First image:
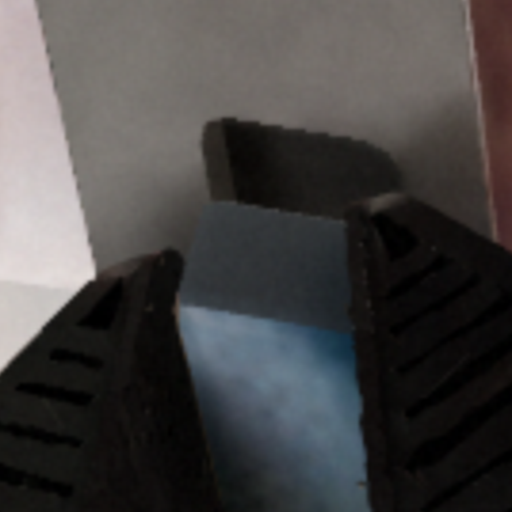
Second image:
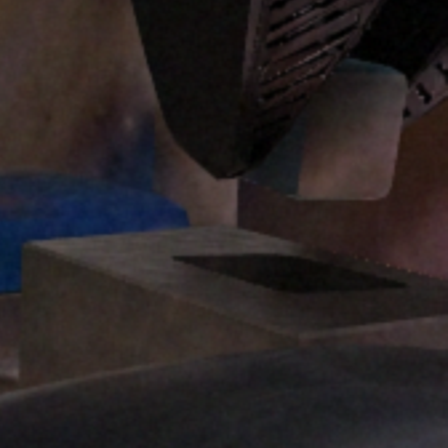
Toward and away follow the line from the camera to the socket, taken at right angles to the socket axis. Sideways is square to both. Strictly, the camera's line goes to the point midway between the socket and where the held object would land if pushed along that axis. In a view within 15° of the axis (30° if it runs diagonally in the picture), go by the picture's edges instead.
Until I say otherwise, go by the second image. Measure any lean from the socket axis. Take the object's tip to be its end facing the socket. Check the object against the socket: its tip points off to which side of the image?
Left
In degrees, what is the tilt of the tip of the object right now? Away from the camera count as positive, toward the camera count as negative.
+4°
